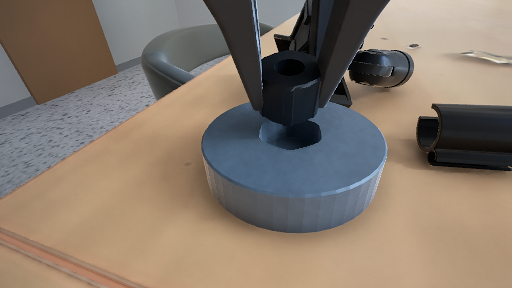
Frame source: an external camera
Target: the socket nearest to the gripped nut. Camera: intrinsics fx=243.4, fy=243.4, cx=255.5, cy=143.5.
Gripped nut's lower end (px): [287, 106]
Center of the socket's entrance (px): [290, 131]
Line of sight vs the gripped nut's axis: 49.3 deg
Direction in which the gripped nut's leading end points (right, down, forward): [0.07, 0.65, 0.76]
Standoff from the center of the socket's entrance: 7.5 mm
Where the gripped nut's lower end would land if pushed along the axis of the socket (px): [287, 125]
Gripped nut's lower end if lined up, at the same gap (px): [290, 112]
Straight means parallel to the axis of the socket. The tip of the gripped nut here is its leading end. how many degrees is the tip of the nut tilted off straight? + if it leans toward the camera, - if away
-15.7°
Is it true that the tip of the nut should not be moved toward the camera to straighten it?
No
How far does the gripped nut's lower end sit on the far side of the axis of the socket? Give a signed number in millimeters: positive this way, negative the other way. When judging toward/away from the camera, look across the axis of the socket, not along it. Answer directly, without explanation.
+4.5
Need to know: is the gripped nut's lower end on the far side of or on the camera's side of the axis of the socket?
Far side
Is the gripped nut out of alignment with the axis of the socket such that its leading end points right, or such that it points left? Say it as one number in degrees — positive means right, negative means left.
-0.7
